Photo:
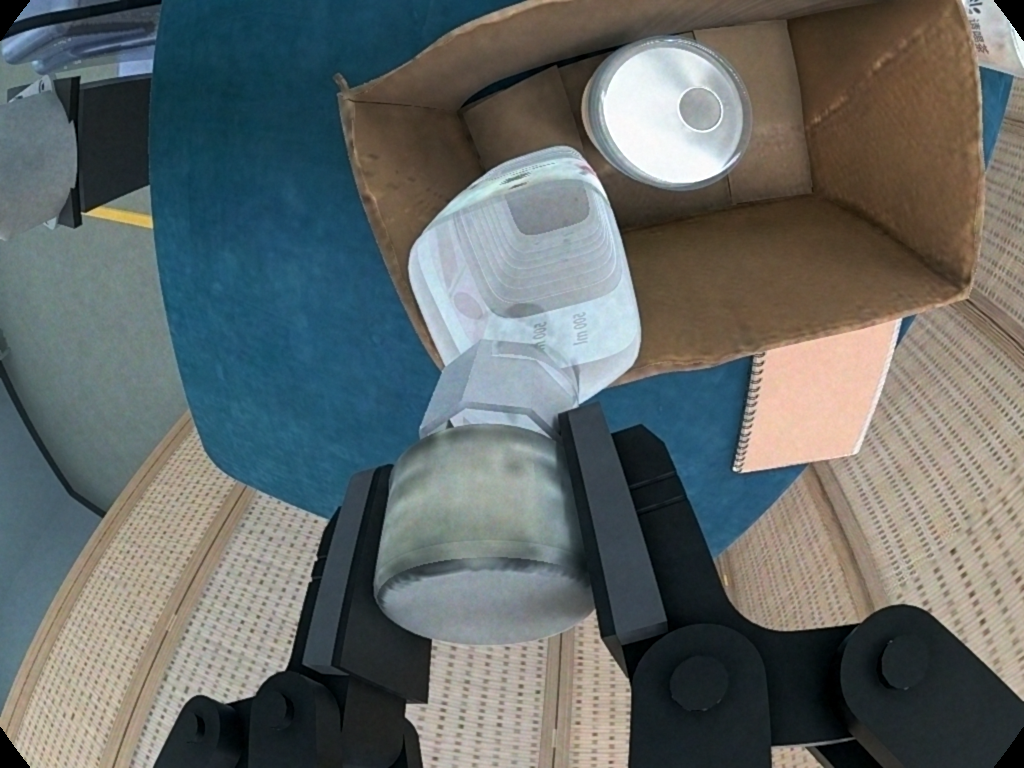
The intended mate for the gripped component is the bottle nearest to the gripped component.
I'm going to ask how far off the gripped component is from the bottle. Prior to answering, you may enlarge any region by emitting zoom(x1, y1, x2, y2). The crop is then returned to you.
zoom(310, 340, 690, 720)
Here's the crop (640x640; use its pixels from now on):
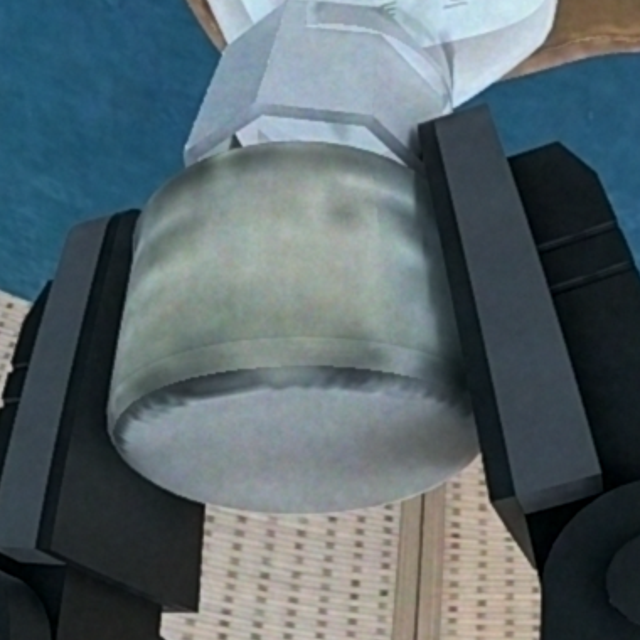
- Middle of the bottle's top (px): (309, 204)
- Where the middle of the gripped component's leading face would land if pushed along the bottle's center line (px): (303, 233)
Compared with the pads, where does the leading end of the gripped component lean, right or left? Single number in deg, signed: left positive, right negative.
0
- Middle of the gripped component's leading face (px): (298, 261)
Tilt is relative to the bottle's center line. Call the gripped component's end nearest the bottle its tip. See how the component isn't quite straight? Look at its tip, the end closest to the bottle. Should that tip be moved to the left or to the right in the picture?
Right
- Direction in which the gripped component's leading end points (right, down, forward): [-0.05, -0.59, 0.80]
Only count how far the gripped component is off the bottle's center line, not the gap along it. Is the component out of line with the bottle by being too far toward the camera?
No
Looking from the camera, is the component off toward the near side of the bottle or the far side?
Far side
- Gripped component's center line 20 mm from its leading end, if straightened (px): (265, 446)
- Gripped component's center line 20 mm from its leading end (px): (301, 448)
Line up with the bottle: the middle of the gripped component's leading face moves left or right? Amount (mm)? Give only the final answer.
Right, 0.1 mm
